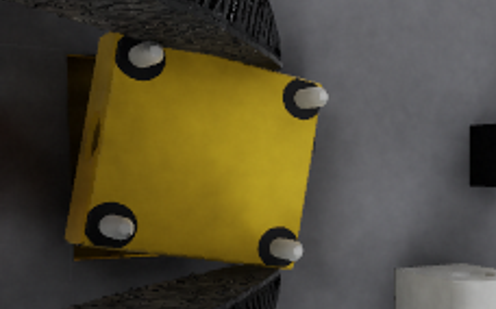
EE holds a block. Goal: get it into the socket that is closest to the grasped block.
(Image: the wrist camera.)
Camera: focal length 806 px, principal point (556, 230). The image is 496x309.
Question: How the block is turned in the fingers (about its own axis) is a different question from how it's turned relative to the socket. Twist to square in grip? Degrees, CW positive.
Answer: -9°

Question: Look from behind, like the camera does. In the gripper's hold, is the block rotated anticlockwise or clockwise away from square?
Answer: It's rotated clockwise by 9 degrees.

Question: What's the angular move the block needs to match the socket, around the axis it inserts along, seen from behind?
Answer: 11 degrees counterclockwise
